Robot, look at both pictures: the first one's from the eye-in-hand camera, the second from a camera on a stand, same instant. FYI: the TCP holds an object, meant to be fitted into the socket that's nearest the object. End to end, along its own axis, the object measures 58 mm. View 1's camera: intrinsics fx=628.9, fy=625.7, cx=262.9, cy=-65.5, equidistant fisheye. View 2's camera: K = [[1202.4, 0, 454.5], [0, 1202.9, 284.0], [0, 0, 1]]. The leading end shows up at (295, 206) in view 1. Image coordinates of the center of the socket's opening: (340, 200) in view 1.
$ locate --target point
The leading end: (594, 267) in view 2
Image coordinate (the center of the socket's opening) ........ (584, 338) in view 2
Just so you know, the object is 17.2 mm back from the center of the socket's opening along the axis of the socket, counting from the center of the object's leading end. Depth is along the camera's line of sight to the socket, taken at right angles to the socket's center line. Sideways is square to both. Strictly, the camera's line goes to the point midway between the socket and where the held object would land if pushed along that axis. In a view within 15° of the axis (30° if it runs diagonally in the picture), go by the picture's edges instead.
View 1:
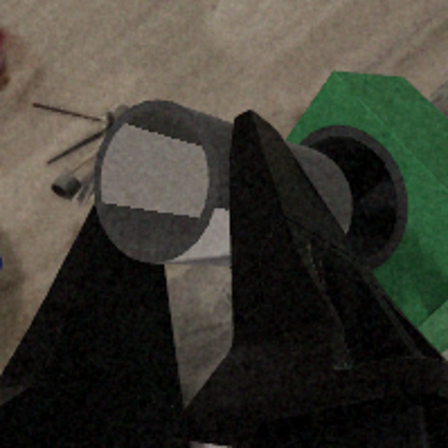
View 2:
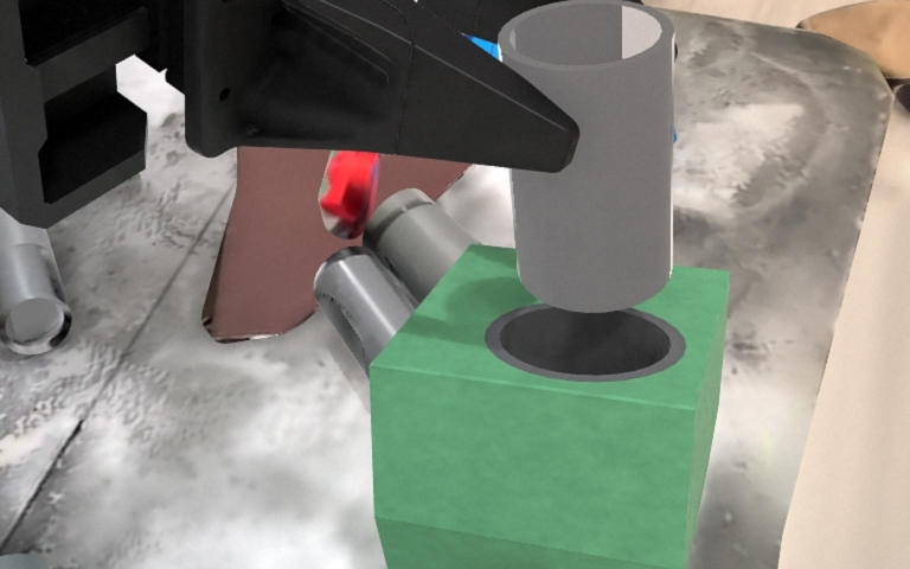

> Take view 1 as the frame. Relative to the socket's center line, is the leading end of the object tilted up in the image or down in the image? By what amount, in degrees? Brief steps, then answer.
Leading end at (295, 206)
50 mm back along its center line: (175, 184)
If it were straight, that would be at (140, 221)
The difference has a component of 33.0 px up in the image
At about 4.59 px/mm, that's 33.0 / 4.59 = 7.2 mm
Its tail end leans asin(7.2 / 50) = 8° that way, so its leading end points down in the image
Final answer: Down, 8°
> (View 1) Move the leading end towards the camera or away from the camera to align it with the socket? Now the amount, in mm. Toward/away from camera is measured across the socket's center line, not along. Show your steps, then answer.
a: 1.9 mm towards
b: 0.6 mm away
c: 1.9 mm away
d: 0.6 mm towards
View 1: leading end at (295, 206), socket at (340, 200)
View 2: leading end at (594, 267), socket at (584, 338)
Let g be the gap along the axis, d the offset away from view 1's camera, and s the offset downward in view 1
s ≈ -0.1 mm
In view 1 it looks 12.1 mm out along the axis: 0.62 g + 0.79 d = 12.1
In view 2 it looks 16.1 mm out along the axis: 0.91 g + 0.29 d + 0.31 s = 16.1
Solving: g = 17.1 mm, d = 1.9 mm
Final answer: a
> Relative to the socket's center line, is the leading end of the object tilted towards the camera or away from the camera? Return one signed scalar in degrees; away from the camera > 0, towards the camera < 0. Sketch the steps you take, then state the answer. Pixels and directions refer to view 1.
If it were straight, the object would be seen about 42° from end-on
It's seen about 30° from end-on
Its tail end leans 42 - 30 = 12° towards the camera, so its leading end points away from the camera
Final answer: 12
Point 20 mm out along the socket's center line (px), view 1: (294, 206)
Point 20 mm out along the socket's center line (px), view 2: (588, 257)
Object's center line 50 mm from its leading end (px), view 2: (586, 68)
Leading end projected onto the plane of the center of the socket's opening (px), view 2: (591, 336)
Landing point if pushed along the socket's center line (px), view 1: (335, 200)
